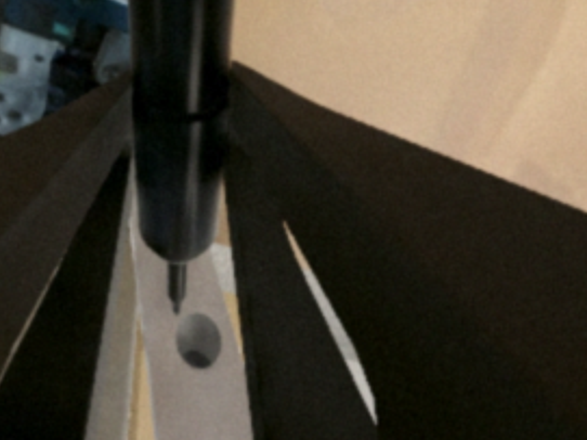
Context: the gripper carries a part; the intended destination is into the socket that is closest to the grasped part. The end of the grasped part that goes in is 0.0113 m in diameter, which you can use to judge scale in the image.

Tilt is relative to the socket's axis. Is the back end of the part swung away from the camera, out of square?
Yes

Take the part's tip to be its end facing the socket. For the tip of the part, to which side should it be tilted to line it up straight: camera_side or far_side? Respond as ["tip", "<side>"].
["tip", "far_side"]

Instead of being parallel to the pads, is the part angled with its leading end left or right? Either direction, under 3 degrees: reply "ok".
ok

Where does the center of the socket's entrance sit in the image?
[198, 339]

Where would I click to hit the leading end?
[176, 314]

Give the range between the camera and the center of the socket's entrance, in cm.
14.5 cm

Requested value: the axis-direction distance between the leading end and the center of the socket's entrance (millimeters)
16.9

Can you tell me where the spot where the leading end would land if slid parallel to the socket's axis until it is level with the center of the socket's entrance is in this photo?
[175, 338]
